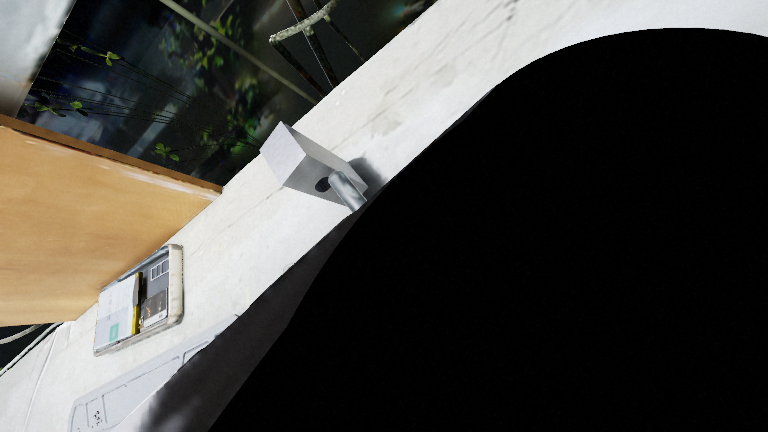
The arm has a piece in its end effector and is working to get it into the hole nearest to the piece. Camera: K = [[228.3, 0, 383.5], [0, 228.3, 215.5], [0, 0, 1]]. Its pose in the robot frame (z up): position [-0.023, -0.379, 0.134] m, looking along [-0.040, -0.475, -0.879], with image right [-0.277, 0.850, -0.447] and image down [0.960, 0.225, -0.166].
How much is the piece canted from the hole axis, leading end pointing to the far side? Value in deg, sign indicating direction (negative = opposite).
-13.5
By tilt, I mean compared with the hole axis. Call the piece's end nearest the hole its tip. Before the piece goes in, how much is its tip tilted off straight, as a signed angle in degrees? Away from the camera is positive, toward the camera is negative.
-13.5°
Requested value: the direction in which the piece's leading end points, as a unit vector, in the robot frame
[-0.57, -0.79, 0.22]
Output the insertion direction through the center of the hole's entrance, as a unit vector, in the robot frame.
[-0.52, -0.85, 0.00]
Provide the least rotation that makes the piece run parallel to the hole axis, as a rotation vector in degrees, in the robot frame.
[11, -7, 4]
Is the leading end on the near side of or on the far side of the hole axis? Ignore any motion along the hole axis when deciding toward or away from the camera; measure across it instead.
near side
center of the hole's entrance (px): [324, 184]
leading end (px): [334, 174]
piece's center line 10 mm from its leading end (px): [346, 189]
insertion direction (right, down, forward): [-0.58, -0.70, 0.43]
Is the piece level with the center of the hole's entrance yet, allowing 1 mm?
no
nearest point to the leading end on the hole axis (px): [329, 191]
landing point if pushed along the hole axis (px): [329, 168]
